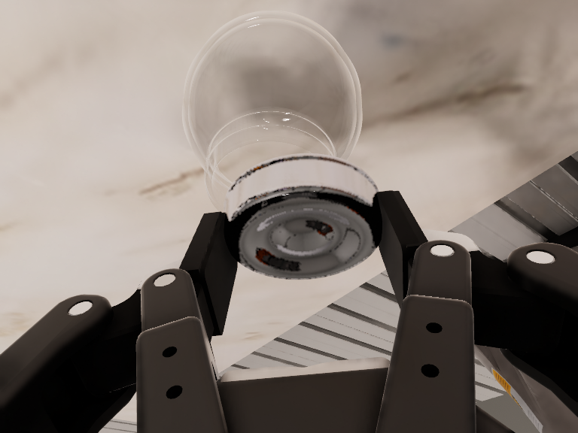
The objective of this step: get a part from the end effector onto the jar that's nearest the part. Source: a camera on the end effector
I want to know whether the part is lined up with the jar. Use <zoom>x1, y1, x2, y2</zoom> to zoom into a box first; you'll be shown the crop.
<zoom>130, 60, 440, 370</zoom>
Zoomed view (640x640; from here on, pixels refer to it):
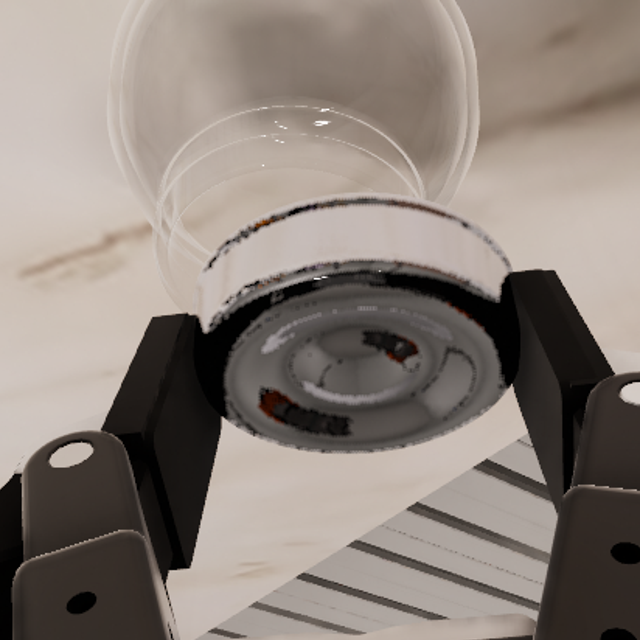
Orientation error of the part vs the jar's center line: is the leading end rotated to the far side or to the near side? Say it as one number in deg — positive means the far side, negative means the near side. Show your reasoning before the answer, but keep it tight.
Leading end at [354, 306]
10 mm back along its center line: [357, 356]
If it were straight, that would be at [356, 353]
The difference has a component of 2.5 px to the far side
At about 3.99 px/mm, that's 2.5 / 3.99 = 0.6 mm
Its back end leans asin(0.6 / 10) = 3° that way, so its leading end points to the near side
=> -3
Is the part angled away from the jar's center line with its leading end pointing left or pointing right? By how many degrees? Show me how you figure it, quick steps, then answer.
Leading end at [354, 306]
10 mm back along its center line: [357, 356]
If it were straight, that would be at [356, 353]
The difference has a component of 1.3 px right
At about 6.32 px/mm, that's 1.3 / 6.32 = 0.2 mm
Its back end leans asin(0.2 / 10) = 1° that way, so its leading end points left
=> Left, 1 degree
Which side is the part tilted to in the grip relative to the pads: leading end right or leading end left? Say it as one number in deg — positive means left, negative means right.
-1
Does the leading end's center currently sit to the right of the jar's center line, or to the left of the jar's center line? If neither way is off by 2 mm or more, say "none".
Right
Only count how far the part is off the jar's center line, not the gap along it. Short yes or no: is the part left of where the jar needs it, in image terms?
No
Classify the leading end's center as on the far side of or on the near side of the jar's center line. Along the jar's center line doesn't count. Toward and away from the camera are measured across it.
Near side
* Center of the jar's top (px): [291, 269]
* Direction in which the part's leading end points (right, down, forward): [-0.04, -0.79, 0.61]
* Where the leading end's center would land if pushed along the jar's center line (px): [352, 265]
